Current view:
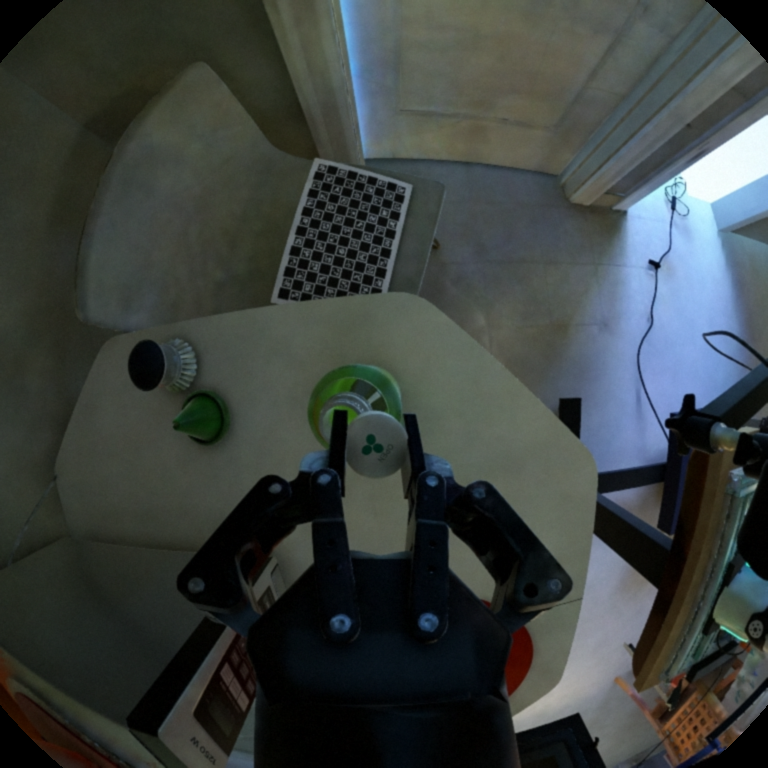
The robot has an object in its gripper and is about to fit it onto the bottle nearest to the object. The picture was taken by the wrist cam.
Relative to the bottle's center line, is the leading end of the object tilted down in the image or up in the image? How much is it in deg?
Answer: Down, 2°

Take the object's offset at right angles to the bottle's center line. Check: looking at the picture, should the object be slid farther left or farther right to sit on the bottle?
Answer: Farther left

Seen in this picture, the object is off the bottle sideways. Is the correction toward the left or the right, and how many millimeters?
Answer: Toward the left, 18.1 mm

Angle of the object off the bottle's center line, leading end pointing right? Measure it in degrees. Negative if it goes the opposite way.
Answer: -7

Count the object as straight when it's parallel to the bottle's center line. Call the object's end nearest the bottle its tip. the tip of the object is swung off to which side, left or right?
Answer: left

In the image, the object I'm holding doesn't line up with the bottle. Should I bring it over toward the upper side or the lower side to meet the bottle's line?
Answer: upper

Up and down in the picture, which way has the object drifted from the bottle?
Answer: Down
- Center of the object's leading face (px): [374, 440]
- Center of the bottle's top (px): [341, 425]
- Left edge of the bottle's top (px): [318, 424]
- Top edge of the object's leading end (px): [374, 410]
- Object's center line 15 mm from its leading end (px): [376, 446]
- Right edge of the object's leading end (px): [404, 440]
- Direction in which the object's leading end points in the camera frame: [-0.09, 0.00, 1.00]

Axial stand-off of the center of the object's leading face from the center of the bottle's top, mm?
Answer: Can't tell exactly from nearly end-on: probably 7 to 26 mm. A look from the side would settle it.
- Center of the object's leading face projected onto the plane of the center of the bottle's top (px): [375, 436]
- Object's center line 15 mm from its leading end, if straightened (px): [372, 447]
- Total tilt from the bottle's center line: 7°
